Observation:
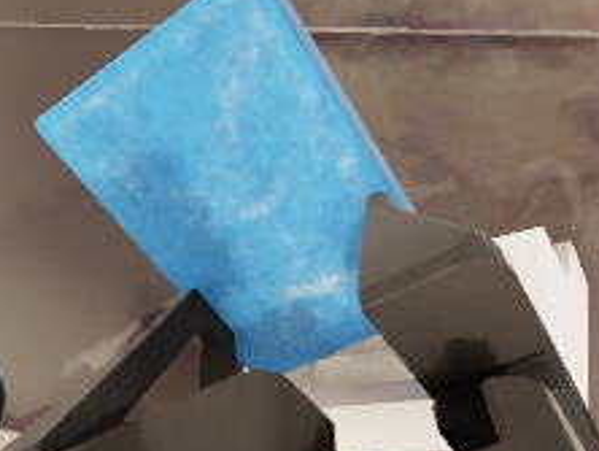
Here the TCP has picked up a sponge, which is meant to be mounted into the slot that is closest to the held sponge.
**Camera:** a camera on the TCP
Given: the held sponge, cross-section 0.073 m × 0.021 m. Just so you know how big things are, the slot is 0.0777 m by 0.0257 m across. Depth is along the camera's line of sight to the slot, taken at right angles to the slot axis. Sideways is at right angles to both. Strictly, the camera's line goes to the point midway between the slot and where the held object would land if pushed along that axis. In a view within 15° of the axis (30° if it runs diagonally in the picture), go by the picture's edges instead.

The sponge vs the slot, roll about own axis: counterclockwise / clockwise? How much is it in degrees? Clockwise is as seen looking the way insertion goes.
17.7° counterclockwise
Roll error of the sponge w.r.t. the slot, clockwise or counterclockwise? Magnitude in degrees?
17.7° counterclockwise
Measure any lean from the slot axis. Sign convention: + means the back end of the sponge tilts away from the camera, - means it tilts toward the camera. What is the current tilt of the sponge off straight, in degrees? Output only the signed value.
+4.5
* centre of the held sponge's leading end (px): [353, 327]
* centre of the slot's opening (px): [372, 351]
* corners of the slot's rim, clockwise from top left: [296, 337], [482, 305], [479, 371], [277, 392]
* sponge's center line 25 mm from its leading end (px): [313, 273]
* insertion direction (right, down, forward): [0.55, 0.72, 0.43]
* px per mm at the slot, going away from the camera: 2.0
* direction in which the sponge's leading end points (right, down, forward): [0.54, 0.76, 0.36]
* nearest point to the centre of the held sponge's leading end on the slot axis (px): [349, 323]
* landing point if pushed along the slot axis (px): [375, 355]
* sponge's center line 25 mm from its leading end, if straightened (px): [313, 277]
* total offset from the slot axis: 2.3 mm
